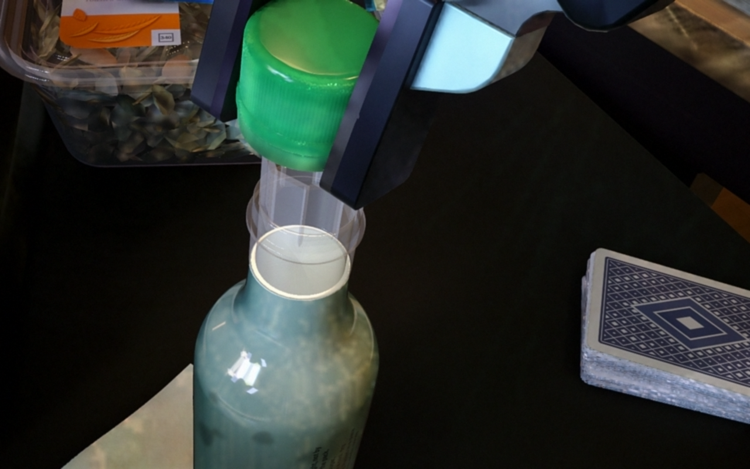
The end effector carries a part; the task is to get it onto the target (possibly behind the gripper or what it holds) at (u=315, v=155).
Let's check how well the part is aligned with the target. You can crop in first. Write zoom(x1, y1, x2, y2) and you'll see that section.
zoom(130, 0, 530, 400)
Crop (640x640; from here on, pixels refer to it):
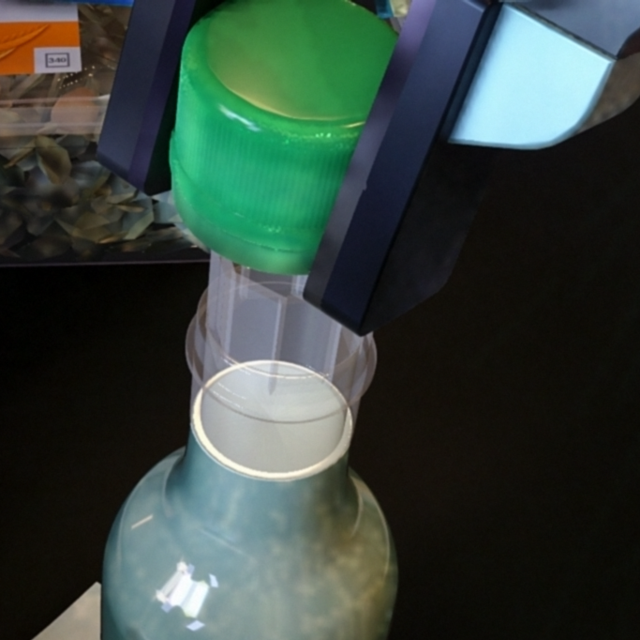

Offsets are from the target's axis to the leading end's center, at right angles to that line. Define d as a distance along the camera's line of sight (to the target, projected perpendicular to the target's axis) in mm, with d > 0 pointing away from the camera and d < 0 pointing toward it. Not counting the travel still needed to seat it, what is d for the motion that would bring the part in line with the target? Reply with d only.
7.3

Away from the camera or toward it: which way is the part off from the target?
toward

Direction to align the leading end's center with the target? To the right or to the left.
right

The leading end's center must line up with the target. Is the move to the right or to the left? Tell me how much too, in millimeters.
right, 2.3 mm

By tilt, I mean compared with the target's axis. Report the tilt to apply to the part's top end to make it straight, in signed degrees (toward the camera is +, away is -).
-5°

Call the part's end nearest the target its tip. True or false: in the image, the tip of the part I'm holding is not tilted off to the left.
False

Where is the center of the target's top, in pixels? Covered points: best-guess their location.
(296, 249)

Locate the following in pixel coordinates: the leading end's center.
(283, 195)

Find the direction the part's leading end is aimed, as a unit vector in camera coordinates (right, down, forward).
[-0.18, 0.63, 0.76]

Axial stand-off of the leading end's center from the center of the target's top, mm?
13.7 mm

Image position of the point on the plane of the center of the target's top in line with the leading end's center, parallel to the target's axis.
(273, 285)
